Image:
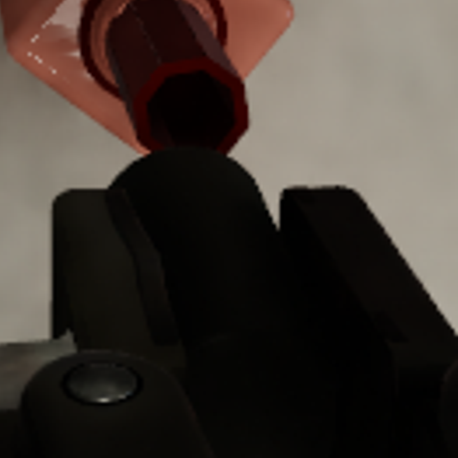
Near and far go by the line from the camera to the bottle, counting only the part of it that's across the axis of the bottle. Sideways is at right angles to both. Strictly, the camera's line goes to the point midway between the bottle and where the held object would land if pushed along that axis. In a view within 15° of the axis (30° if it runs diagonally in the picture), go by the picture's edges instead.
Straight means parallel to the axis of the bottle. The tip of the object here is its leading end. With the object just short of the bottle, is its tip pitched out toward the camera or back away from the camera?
Out toward the camera

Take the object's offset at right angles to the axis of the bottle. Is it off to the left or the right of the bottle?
left

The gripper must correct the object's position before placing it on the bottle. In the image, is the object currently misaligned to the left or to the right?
To the left

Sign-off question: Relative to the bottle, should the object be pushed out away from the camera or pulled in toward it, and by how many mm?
In toward the camera, 5.6 mm
